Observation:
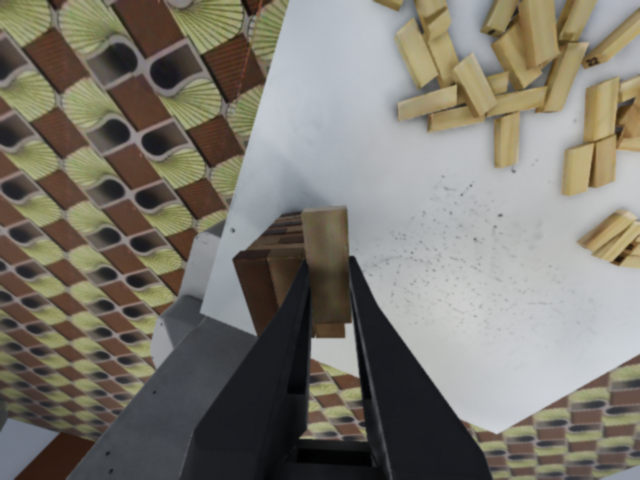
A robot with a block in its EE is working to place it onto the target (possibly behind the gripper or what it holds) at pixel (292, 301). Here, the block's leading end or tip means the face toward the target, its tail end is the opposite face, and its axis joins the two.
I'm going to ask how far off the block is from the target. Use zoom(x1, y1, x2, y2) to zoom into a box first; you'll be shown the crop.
zoom(240, 40, 580, 380)
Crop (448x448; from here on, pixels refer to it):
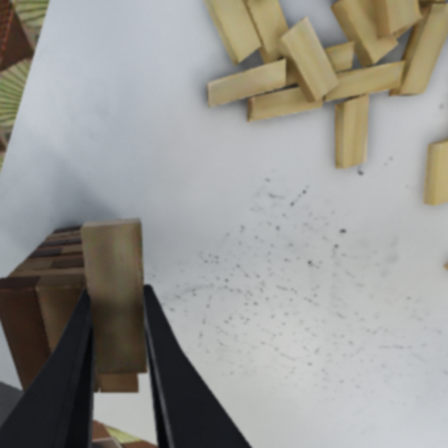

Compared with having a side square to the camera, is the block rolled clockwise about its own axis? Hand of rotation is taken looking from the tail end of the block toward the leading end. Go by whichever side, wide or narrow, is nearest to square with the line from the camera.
No

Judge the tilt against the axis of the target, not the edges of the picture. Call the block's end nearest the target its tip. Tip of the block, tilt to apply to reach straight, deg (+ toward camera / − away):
4°

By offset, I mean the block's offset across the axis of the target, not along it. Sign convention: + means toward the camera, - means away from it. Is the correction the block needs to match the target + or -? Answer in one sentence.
The correction is -.

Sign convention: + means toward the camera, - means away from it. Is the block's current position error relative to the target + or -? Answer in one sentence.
The error is +.

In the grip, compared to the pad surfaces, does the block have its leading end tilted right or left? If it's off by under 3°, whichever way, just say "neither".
neither

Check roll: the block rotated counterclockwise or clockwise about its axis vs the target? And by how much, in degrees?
Clockwise, 1°
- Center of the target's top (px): [69, 344]
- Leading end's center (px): [118, 294]
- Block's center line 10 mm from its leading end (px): [117, 304]
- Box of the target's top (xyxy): [33, 282, 99, 394]
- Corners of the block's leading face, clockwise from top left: [85, 221], [140, 217], [145, 355], [100, 356]
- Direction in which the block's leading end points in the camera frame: [0.07, -0.33, 0.94]

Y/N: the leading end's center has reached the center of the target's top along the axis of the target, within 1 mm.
No
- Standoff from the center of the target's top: 5 mm
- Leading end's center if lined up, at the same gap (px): [67, 351]
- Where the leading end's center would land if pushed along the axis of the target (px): [118, 288]
